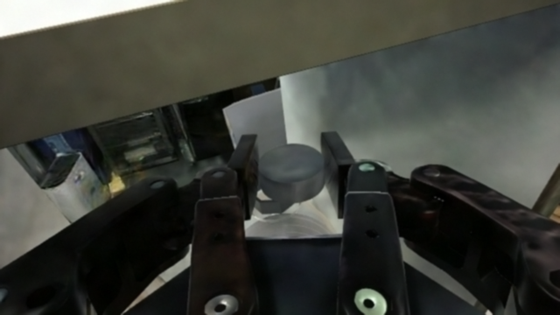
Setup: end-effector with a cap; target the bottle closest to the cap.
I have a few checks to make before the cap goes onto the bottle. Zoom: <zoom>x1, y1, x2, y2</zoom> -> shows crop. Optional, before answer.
<zoom>190, 110, 350, 270</zoom>
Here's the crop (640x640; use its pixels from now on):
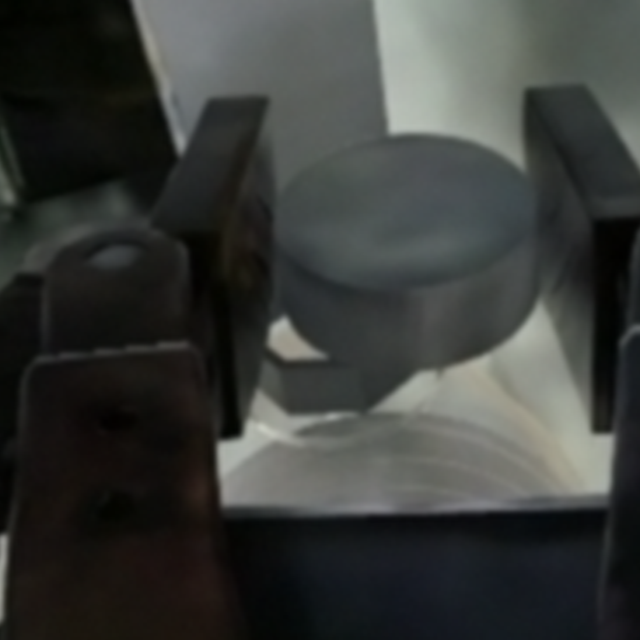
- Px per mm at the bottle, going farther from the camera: 6.4
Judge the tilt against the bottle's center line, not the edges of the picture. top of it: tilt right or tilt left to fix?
left
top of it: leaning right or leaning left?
right
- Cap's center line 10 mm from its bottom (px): [404, 212]
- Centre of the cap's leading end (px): [410, 286]
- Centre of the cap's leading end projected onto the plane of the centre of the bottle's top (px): [413, 309]
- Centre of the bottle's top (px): [325, 296]
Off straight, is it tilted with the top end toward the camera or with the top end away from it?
Top away
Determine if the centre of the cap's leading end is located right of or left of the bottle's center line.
Right
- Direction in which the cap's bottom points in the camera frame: [0.09, 0.82, 0.57]
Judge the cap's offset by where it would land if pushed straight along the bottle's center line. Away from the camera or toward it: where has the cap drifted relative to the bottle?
Toward it
